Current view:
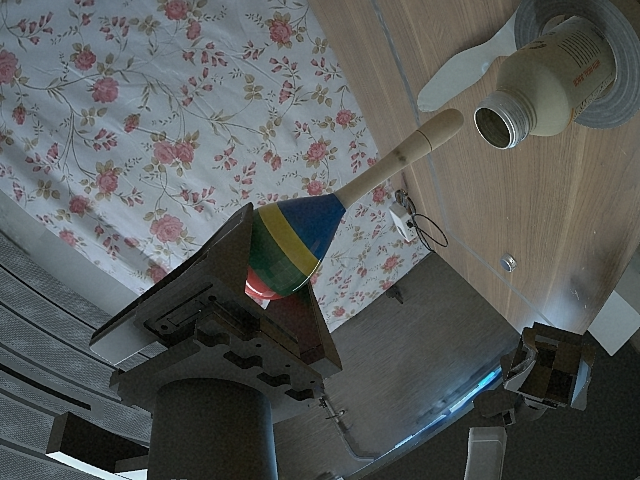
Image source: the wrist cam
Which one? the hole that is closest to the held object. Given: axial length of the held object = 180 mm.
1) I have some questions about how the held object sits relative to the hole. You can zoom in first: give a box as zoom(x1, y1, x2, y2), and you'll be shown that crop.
zoom(360, 10, 540, 190)
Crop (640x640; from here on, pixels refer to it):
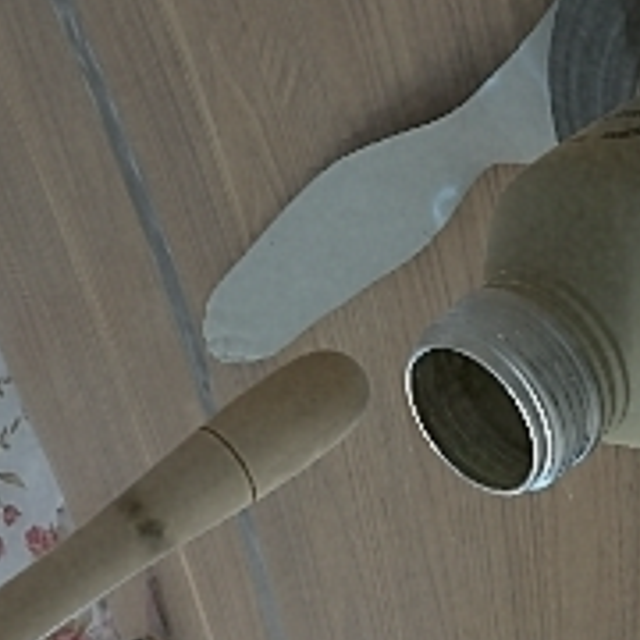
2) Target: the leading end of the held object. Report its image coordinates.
(358, 370)
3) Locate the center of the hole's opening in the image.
(469, 420)
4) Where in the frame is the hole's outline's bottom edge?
(516, 487)
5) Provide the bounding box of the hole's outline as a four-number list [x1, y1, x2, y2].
[409, 348, 531, 489]
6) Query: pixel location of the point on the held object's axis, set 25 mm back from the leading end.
(261, 438)
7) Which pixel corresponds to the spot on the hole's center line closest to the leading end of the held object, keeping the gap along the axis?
(440, 443)
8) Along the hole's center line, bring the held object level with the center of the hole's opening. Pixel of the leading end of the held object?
(387, 348)
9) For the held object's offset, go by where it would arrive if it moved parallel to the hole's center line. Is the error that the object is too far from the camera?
Yes
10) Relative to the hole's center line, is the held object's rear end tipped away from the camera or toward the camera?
away
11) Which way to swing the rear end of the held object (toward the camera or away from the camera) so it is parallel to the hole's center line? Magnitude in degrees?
toward, 4.2°
